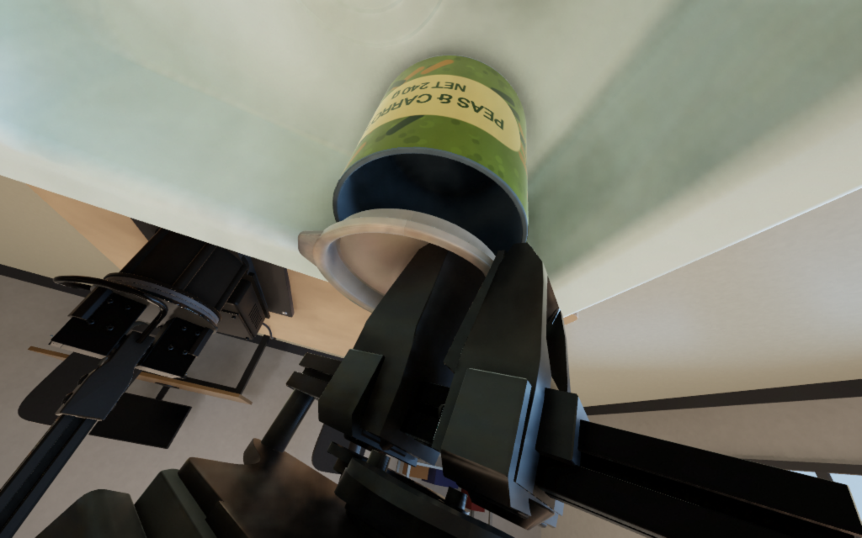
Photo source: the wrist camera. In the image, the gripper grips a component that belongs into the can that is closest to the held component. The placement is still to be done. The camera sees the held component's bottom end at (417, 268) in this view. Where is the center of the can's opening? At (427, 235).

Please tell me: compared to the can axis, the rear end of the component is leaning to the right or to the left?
left
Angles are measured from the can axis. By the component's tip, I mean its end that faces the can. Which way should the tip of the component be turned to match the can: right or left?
Left
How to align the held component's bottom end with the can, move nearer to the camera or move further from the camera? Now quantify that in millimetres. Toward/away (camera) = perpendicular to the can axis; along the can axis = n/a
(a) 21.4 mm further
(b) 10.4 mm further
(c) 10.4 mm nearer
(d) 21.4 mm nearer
c
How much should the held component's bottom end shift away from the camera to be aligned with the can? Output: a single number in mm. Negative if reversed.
-10.4
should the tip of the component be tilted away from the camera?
yes
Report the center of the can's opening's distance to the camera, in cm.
9.5 cm
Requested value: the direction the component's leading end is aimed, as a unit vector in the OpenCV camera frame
[0.23, -0.82, 0.53]
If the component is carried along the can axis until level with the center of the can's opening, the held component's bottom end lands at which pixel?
(421, 253)
